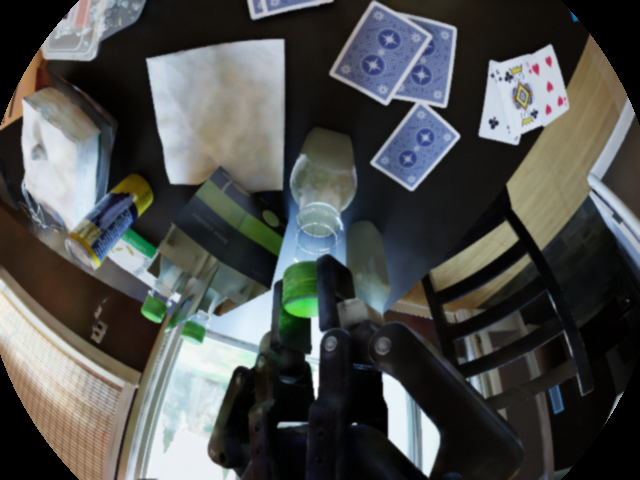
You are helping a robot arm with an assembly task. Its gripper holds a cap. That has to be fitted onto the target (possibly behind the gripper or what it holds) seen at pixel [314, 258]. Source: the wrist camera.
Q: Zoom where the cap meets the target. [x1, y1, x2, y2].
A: [250, 230, 360, 340]
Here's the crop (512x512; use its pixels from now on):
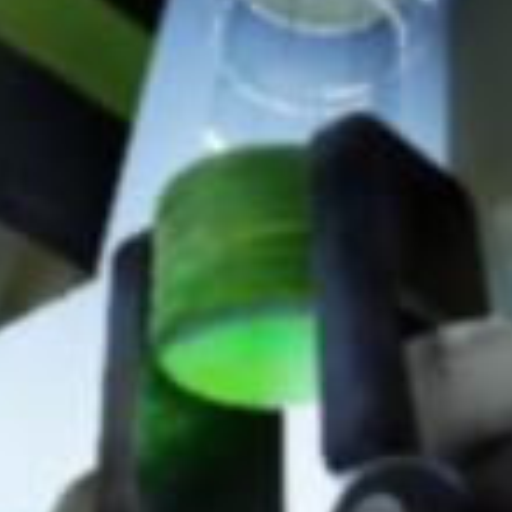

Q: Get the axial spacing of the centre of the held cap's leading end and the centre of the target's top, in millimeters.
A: 3.5 mm

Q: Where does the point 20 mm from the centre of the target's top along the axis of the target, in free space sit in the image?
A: (279, 288)

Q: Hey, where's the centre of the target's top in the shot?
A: (299, 131)

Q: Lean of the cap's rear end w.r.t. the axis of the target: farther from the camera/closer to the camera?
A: Farther

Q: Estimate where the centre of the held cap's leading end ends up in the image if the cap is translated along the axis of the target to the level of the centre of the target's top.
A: (276, 190)

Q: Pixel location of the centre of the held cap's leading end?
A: (273, 214)

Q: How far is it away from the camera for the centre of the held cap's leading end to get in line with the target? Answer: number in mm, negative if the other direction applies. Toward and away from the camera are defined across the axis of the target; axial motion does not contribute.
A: -9.9

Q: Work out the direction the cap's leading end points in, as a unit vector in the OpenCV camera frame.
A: [-0.06, -0.72, 0.69]

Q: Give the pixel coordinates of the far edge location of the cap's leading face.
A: (264, 277)

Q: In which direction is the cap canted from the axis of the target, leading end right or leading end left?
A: Left

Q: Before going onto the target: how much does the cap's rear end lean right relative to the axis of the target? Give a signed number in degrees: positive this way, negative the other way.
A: 8.0
